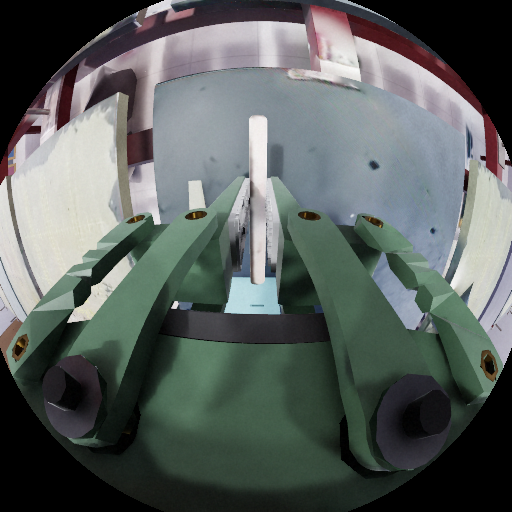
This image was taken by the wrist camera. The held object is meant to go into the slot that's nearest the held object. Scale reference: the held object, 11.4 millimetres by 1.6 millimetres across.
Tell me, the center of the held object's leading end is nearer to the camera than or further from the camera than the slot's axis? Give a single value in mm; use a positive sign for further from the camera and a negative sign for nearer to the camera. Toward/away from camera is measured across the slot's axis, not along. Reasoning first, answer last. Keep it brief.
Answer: Leading end at (257, 284), slot at (256, 305)
Gap along the axis ≈ 25.2 mm
Pushed straight in, it lands at (257, 308)
Its miss has a component of 2.5 px nearer to the camera
Scale that way ≈ 0.73 px/mm
Offset = 2.5 / 0.73 = 3.4 mm
So: -3.4

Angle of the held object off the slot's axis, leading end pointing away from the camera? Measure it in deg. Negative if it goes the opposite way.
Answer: 0

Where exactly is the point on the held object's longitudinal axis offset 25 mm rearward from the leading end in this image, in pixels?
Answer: (257, 256)

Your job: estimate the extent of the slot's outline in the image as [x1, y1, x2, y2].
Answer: [249, 304, 264, 306]

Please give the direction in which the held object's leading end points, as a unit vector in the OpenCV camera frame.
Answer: [0.00, 0.90, 0.43]

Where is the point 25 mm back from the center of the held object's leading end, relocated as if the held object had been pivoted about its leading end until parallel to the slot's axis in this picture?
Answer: (257, 256)
